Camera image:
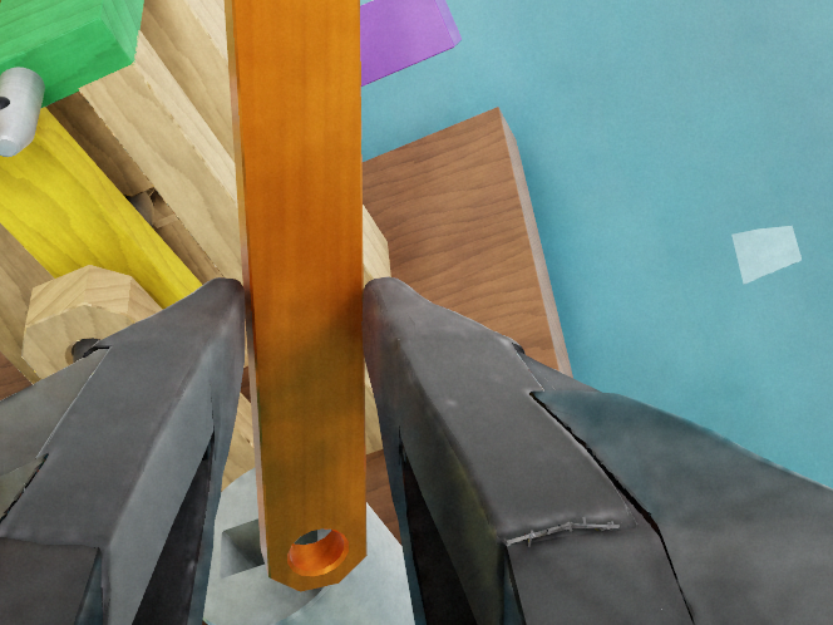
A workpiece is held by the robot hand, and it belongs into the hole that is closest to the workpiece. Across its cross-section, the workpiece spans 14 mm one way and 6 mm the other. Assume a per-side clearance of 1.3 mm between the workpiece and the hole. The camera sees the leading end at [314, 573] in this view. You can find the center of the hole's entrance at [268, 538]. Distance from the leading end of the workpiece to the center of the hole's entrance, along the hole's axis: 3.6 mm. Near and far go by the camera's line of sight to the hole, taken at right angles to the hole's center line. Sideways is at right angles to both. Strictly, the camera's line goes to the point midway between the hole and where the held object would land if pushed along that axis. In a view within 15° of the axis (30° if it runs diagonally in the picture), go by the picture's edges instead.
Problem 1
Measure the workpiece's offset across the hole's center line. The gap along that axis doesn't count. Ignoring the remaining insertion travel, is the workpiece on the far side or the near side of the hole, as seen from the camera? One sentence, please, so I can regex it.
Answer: It is on the near side.
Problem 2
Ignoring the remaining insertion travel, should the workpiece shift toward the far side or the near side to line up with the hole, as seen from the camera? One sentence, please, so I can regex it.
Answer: It should shift toward the far side.
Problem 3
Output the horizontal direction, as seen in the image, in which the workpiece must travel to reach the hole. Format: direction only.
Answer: left
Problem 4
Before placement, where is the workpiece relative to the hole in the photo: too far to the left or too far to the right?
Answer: It's too far to the right.
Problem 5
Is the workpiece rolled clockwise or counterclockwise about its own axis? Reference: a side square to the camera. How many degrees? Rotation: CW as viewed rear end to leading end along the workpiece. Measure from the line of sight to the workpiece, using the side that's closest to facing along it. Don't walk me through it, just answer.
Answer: Counterclockwise, 12 deg
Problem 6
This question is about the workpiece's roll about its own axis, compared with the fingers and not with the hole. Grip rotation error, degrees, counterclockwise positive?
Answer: +14°
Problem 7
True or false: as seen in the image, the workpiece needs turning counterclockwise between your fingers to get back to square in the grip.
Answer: False
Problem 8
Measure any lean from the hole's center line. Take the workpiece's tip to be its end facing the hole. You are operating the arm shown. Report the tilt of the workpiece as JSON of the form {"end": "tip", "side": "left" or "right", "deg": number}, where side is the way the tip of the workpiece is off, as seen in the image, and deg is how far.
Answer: {"end": "tip", "side": "left", "deg": 26}
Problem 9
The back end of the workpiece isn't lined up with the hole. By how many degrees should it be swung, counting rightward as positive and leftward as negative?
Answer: -26°
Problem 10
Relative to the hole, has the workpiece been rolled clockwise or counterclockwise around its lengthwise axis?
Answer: Counterclockwise
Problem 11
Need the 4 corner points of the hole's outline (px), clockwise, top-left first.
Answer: [221, 531], [316, 498], [317, 546], [219, 579]
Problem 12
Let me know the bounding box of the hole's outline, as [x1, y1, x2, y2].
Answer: [219, 498, 317, 579]
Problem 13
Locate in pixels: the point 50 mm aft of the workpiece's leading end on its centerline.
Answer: [302, 282]
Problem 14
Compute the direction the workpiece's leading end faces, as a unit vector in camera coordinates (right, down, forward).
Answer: [0.01, 0.87, 0.49]
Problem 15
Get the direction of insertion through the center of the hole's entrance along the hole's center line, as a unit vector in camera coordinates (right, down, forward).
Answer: [0.43, 0.69, 0.57]
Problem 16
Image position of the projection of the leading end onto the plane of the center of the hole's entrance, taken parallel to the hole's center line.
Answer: [326, 586]
